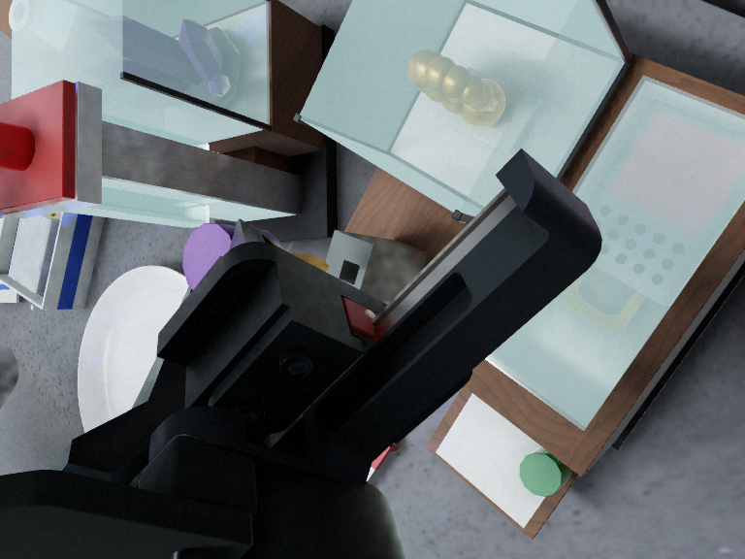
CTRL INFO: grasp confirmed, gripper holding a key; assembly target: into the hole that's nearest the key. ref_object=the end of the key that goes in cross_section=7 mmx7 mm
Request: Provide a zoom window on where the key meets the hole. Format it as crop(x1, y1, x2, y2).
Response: crop(290, 230, 390, 330)
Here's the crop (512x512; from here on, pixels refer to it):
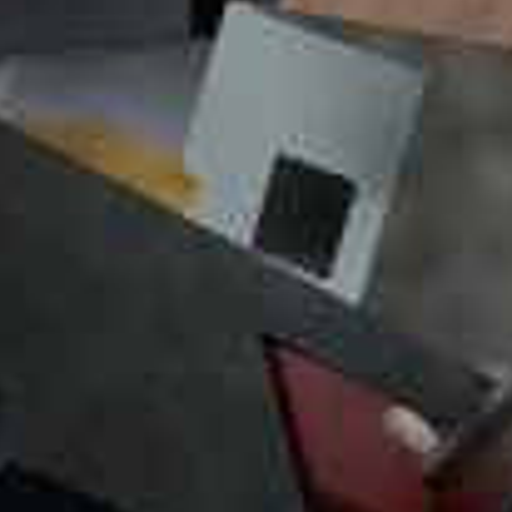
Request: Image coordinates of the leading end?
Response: x=170, y=197
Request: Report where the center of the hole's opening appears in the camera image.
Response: x=302, y=216
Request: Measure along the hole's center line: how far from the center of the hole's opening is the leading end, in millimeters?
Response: 17.0 mm
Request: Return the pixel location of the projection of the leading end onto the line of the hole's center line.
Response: x=172, y=207
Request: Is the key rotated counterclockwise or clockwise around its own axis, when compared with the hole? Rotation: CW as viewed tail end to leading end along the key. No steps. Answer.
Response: Clockwise
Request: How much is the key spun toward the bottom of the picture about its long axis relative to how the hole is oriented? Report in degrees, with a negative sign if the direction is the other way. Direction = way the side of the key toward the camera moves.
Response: 17
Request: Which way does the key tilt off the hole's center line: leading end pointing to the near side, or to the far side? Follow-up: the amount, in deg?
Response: 0°
